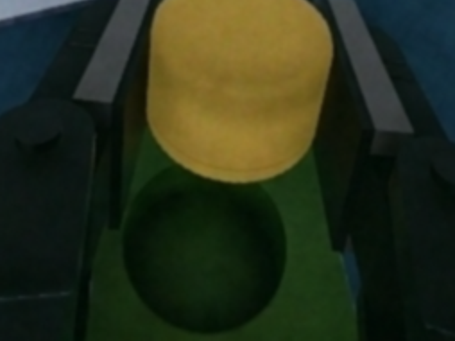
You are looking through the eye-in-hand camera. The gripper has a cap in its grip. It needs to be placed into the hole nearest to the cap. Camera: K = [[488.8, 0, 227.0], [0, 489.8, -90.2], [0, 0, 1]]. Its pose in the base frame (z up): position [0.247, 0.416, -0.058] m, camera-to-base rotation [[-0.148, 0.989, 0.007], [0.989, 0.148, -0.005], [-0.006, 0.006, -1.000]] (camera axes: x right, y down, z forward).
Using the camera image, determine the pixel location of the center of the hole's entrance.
[205, 233]
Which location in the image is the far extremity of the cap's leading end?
[241, 48]
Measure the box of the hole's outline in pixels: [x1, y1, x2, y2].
[122, 159, 286, 333]
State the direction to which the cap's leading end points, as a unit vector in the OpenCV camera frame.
[-0.10, 0.90, 0.43]
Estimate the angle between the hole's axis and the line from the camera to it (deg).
31 deg
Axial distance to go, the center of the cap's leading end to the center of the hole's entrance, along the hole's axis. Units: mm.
33.1 mm
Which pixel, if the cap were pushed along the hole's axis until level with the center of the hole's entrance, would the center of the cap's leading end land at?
[210, 217]
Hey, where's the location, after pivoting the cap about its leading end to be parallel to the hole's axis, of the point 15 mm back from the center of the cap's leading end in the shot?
[243, 40]
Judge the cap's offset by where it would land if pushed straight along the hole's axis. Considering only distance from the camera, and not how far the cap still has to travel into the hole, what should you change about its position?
Move it closer to the camera
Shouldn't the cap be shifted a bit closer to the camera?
Yes
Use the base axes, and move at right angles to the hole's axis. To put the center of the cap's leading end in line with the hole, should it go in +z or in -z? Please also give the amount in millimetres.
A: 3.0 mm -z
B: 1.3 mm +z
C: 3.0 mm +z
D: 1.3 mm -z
C
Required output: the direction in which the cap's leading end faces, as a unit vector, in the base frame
[0.91, 0.03, -0.42]
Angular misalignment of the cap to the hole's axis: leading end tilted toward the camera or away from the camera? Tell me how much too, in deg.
0 deg
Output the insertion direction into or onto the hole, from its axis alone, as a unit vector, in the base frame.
[0.90, 0.00, -0.43]
